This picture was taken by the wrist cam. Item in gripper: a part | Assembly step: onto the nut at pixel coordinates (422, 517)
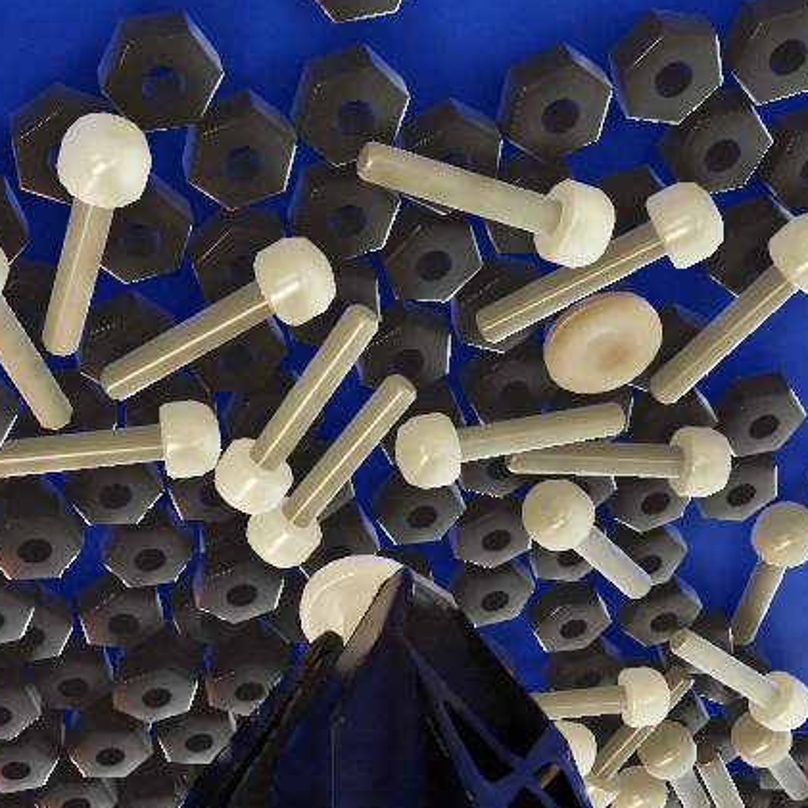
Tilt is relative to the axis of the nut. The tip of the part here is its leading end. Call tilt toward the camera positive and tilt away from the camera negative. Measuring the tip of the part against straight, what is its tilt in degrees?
-12°
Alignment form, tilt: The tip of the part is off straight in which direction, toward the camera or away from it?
The tip is off straight by 12° away from the camera.
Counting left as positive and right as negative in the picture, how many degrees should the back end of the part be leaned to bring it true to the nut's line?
-10°
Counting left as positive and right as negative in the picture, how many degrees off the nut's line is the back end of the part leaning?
10°
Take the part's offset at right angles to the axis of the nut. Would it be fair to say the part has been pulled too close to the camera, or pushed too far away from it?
pushed
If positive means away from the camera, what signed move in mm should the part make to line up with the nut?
-1.1 mm
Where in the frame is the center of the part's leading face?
(365,605)
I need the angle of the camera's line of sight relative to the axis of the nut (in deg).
47
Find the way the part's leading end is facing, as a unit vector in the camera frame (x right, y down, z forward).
[0.04, -0.64, 0.77]
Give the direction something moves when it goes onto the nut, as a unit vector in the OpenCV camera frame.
[-0.19, -0.73, 0.65]
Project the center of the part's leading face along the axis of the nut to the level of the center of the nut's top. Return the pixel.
(349,548)
